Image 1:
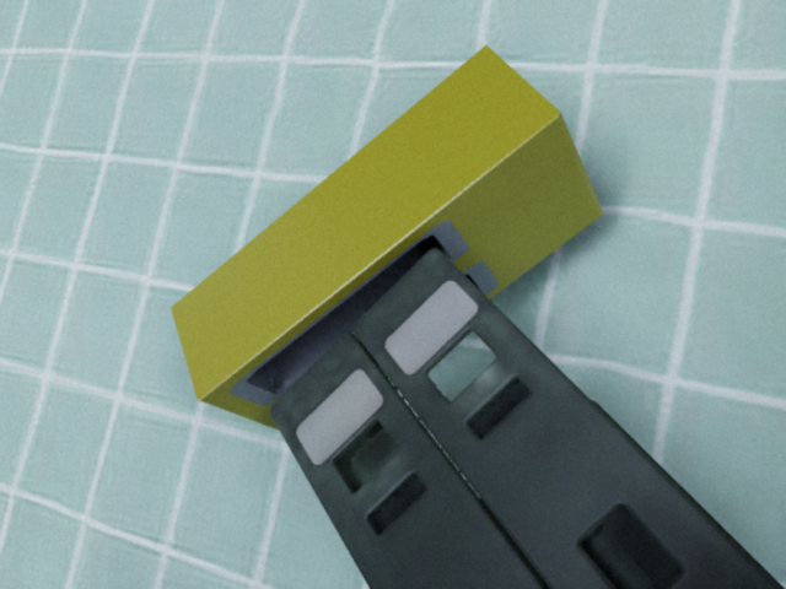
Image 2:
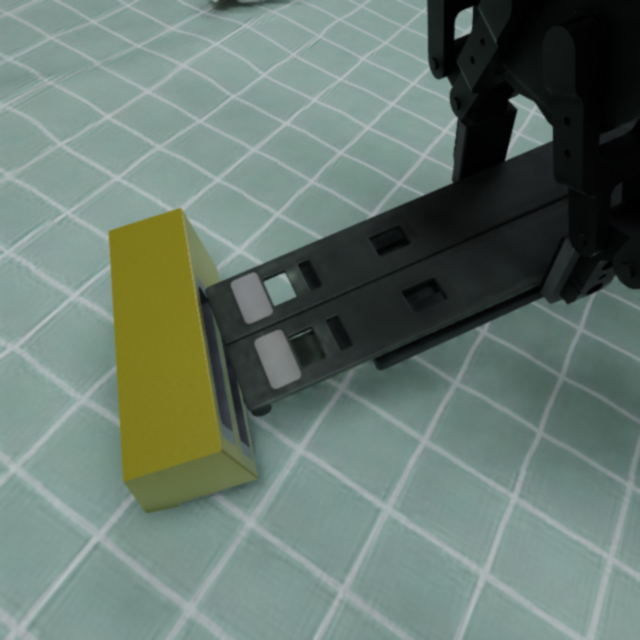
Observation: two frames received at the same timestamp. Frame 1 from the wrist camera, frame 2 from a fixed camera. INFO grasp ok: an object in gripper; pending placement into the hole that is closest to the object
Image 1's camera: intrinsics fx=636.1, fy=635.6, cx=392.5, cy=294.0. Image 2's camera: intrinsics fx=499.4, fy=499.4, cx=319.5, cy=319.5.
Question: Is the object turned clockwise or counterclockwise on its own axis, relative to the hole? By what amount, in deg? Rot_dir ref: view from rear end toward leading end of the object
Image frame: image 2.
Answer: 0.5° counterclockwise
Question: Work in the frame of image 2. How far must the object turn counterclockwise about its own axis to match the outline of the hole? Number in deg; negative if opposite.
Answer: -0.5
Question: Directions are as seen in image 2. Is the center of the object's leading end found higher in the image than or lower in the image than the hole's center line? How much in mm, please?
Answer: 0 mm
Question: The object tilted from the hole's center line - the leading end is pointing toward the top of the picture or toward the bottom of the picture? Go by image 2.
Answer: Down
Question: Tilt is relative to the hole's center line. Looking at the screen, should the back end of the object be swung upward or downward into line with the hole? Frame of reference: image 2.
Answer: downward
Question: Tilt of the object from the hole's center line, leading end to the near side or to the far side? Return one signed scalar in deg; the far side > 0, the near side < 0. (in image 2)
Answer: -5.2
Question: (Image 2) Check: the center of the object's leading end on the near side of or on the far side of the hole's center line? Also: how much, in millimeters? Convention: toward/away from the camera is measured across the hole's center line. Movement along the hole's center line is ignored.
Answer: 0 mm
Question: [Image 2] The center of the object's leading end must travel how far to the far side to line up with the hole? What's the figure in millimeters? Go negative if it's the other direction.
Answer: 0
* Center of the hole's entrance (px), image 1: [349, 319]
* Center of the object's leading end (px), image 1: [358, 334]
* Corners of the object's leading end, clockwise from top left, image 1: [266, 408], [433, 244], [448, 261], [289, 417]
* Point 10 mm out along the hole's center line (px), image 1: [363, 347]
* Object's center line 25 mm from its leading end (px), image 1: [411, 403]
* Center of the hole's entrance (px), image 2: [214, 355]
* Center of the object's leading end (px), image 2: [228, 350]
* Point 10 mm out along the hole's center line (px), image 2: [238, 347]
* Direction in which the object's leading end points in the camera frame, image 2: [-0.91, 0.40, -0.08]
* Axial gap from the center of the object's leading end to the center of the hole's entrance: 6 mm
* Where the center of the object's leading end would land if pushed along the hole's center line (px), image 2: [214, 354]
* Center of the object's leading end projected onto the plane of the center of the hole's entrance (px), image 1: [350, 318]
